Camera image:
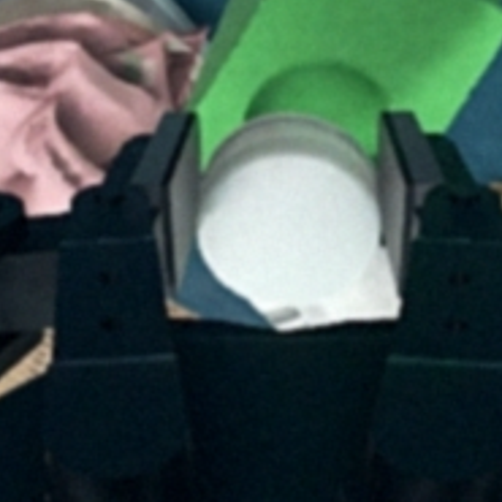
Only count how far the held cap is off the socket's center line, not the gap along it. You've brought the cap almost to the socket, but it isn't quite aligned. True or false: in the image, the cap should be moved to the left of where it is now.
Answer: False

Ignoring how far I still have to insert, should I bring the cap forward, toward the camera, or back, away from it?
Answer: I should bring it forward.
